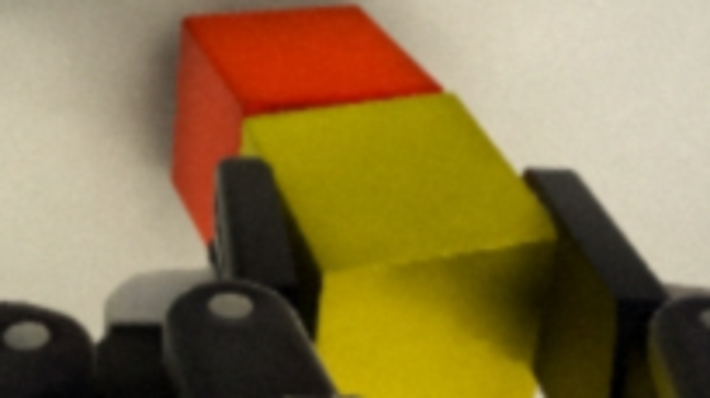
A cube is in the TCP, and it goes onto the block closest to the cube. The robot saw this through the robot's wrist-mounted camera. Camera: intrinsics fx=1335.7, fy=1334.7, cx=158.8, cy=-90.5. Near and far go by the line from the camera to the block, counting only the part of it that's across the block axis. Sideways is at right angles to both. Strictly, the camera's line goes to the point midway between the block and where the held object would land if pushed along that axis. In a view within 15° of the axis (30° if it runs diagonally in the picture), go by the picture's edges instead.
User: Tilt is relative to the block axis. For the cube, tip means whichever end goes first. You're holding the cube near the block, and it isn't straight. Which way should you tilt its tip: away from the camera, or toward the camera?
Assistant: away

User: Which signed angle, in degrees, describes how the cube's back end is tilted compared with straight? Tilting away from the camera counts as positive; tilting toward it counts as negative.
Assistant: +3.4°

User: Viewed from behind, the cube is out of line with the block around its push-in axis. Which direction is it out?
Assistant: Counterclockwise

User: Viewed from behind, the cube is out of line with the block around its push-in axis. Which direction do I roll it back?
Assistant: Clockwise

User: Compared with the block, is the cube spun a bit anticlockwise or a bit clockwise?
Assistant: anticlockwise

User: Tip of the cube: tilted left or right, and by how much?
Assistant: Right by 5.7°

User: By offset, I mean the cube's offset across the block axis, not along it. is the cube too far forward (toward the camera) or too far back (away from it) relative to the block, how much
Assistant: too far forward, 2.8 mm

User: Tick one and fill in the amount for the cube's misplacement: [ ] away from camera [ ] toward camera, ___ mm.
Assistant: Toward camera, 2.8 mm

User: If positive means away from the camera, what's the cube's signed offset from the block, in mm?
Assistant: -2.8 mm
